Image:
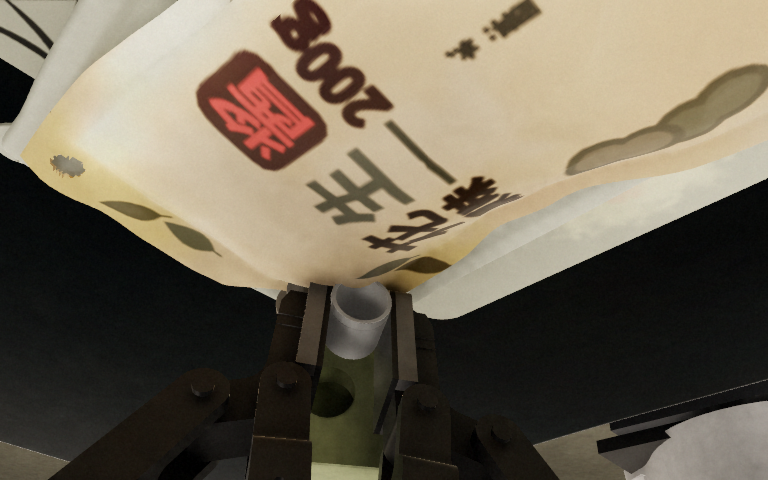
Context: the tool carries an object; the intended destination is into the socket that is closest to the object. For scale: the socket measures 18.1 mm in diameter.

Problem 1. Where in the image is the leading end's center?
(349, 337)
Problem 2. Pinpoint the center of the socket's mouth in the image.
(328, 391)
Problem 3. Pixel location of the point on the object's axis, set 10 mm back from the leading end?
(355, 317)
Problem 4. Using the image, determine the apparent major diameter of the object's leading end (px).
56
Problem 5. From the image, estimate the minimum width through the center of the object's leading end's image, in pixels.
46
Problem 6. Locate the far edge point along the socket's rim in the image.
(329, 366)
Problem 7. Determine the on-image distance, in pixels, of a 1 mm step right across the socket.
3.0
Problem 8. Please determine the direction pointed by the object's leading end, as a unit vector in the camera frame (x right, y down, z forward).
[-0.22, 0.68, 0.70]
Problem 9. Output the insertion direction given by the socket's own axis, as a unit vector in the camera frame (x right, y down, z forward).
[-0.07, 0.62, 0.78]
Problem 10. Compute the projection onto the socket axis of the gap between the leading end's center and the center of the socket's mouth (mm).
30.2
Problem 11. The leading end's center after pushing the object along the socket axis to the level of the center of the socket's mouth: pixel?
(346, 381)
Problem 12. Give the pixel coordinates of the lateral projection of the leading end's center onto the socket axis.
(328, 347)
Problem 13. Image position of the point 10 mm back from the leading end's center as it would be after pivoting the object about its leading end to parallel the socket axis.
(350, 319)
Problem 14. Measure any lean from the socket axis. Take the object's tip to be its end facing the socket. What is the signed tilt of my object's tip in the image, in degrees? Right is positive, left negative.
-9°
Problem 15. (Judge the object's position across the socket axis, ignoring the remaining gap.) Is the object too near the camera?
No
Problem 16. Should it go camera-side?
Yes.
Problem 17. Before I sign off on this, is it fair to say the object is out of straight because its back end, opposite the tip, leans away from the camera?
Yes
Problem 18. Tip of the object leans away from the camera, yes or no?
No
